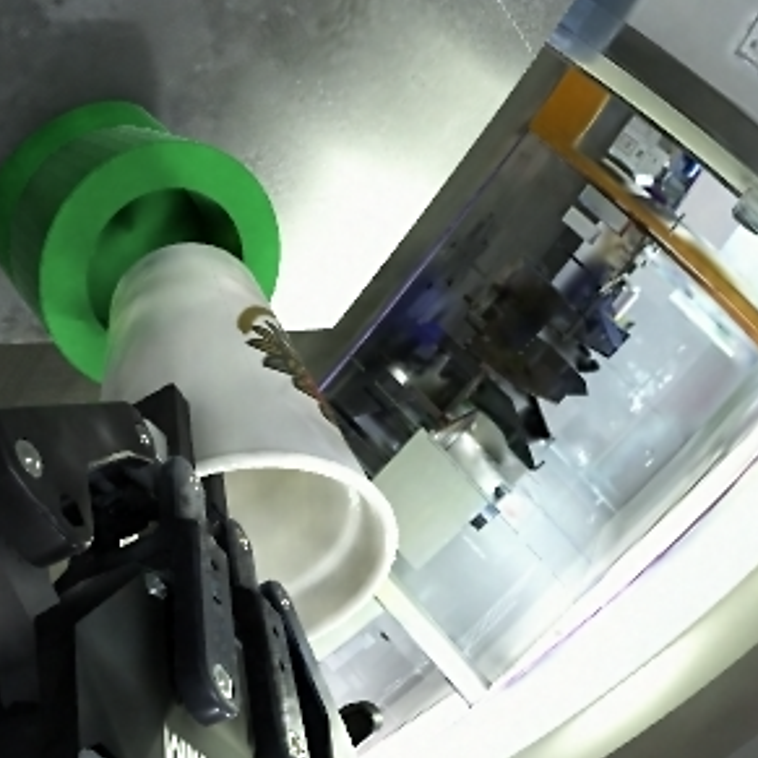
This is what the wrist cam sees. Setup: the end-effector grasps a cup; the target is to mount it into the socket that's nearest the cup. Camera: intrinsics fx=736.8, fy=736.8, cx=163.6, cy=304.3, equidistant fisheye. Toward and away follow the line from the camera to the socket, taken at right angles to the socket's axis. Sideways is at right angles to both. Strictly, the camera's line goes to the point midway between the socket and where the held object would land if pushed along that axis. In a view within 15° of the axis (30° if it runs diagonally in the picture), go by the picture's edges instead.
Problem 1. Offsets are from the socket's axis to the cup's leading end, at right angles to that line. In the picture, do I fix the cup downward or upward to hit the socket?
Fix it upward in the picture.
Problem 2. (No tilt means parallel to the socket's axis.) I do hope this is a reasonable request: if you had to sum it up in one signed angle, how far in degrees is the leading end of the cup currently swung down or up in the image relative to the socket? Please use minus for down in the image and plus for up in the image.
+20°
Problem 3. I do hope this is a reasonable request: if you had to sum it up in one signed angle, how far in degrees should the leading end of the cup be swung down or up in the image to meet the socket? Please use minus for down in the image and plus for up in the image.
-20°
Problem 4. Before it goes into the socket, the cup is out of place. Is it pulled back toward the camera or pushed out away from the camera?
Pushed out
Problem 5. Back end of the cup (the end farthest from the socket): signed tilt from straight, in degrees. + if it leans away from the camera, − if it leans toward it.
-8°
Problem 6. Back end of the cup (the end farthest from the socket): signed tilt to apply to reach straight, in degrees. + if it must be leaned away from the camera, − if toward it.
8°
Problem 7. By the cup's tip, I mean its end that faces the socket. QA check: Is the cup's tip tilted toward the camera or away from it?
The tip is tilted 8° away from the camera.
